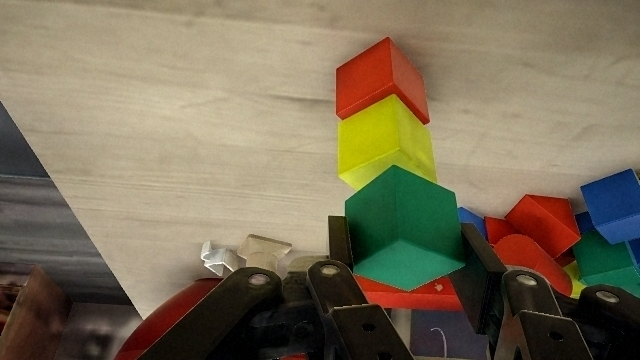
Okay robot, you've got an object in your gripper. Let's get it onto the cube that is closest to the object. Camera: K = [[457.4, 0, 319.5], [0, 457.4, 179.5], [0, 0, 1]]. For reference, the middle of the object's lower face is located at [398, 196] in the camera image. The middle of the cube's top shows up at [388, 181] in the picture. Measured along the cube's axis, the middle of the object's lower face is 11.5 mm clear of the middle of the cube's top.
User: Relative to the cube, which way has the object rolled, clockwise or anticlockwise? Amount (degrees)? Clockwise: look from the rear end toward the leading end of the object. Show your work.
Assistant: Across its leading end, its midline runs from [367, 182] to [427, 208]
Matched to the cube, that would run from [376, 177] to [418, 213]
So it's rolled about 17° anticlockwise
Final answer: Anticlockwise, 17°
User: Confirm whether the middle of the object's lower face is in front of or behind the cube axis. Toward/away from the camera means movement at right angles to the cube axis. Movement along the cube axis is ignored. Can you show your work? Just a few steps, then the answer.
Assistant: Leading end at [398, 196], cube at [388, 181]
Gap along the axis ≈ 11.5 mm
Pushed straight on, it lands at [396, 171]
Its miss has a component of 9.3 px toward the viewer
Scale that way ≈ 1.48 px/mm
Offset = 9.3 / 1.48 = 6.3 mm
Final answer: In front
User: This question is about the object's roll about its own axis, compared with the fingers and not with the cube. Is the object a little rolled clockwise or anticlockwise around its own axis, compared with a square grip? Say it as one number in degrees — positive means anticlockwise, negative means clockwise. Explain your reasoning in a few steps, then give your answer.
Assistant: Across its leading end, its midline runs from [367, 182] to [427, 208]
Square in the fingers, that would run from [359, 194] to [438, 198]
So it's rolled about 31° clockwise
Final answer: -31
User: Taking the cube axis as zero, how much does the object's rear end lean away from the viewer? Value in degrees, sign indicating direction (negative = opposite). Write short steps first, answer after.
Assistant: Leading end at [398, 196]
20 mm back along its center line: [402, 244]
If it were straight, that would be at [402, 244]
The difference has a component of 0.2 px toward the viewer
At about 1.34 px/mm, that's 0.2 / 1.34 = 0.1 mm
Its rear end leans asin(0.1 / 20) = 0° that way
Final answer: 0
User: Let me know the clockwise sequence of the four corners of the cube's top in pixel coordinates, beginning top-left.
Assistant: [336, 176], [399, 148], [439, 186], [379, 209]
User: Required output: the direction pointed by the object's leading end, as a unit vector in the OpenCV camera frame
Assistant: [0.03, -0.81, 0.59]
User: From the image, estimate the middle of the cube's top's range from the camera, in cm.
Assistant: 18.5 cm
